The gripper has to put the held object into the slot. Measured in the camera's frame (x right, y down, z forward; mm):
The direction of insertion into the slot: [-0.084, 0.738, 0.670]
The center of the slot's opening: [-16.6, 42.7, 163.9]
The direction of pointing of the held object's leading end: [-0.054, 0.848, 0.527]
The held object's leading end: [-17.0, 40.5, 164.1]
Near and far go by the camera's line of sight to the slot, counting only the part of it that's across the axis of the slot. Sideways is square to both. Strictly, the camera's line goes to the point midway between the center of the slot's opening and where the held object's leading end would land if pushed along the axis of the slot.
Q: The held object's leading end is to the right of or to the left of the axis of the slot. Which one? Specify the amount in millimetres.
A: left, 0.4 mm
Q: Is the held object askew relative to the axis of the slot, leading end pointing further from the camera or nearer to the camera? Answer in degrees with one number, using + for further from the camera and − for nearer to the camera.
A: -10.5
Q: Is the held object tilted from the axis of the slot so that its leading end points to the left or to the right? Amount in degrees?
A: right, 1.1°
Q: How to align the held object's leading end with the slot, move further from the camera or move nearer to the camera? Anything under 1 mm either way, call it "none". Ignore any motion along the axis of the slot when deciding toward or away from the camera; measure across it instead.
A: nearer
